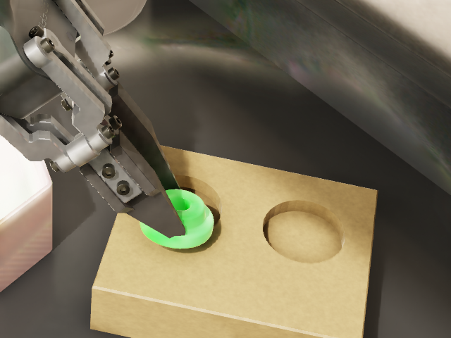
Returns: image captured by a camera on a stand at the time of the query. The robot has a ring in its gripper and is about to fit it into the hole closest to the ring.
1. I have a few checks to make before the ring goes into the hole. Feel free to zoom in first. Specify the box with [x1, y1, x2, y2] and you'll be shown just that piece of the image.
[60, 138, 260, 338]
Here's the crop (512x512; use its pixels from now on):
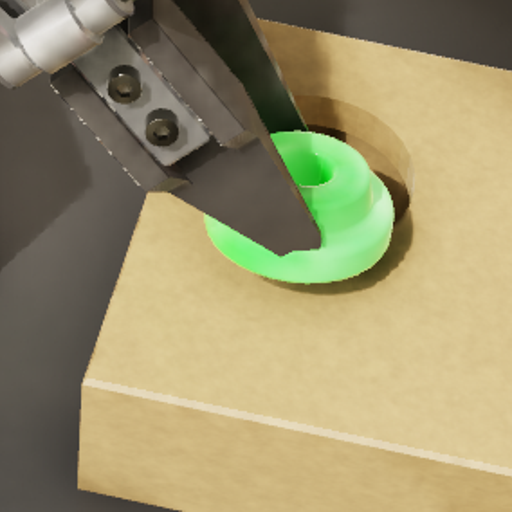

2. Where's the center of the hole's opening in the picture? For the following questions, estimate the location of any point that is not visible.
(309, 171)

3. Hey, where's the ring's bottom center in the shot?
(297, 227)

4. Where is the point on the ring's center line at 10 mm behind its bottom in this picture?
(303, 181)

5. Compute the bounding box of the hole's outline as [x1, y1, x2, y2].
[204, 95, 415, 251]

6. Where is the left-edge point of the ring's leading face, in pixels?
(203, 215)

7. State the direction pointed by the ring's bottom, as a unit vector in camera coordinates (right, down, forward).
[-0.14, 0.83, 0.54]

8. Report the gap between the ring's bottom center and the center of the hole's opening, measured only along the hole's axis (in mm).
5.4 mm

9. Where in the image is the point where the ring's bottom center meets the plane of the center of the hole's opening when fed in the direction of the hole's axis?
(294, 247)

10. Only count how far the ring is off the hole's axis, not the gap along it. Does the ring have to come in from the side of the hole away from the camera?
No

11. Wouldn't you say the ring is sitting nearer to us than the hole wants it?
Yes

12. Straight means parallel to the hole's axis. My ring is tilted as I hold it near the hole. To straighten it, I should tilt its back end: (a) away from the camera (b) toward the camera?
b

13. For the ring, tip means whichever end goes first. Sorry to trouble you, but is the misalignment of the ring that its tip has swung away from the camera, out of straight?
No
